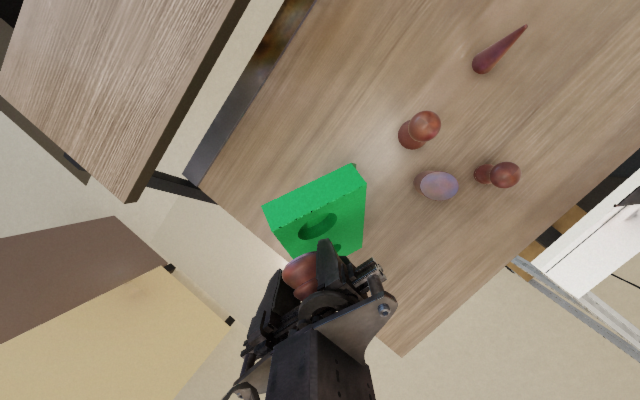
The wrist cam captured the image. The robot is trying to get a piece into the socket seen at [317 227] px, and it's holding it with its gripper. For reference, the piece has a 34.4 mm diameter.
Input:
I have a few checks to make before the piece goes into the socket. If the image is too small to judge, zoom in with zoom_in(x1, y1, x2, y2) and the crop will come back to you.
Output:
zoom_in(210, 150, 370, 310)
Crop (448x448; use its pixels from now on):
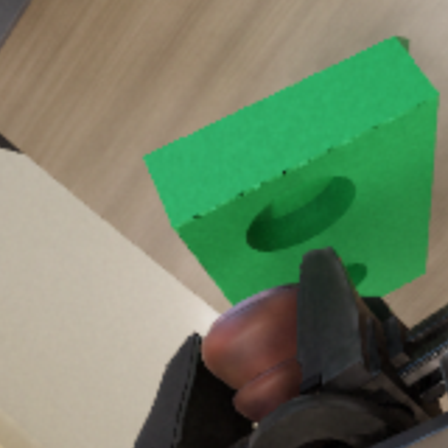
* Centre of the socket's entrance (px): [302, 215]
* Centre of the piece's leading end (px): [257, 310]
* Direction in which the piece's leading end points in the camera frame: [-0.43, -0.78, 0.45]
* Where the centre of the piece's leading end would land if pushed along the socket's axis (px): [222, 235]
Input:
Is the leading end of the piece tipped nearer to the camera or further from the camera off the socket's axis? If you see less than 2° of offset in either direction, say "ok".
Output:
Nearer
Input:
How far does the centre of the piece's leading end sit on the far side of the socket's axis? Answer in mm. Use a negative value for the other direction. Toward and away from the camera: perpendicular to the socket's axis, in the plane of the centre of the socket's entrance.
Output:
-12.3
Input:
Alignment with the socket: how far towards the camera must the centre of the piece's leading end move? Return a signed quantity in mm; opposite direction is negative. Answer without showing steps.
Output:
-12.3
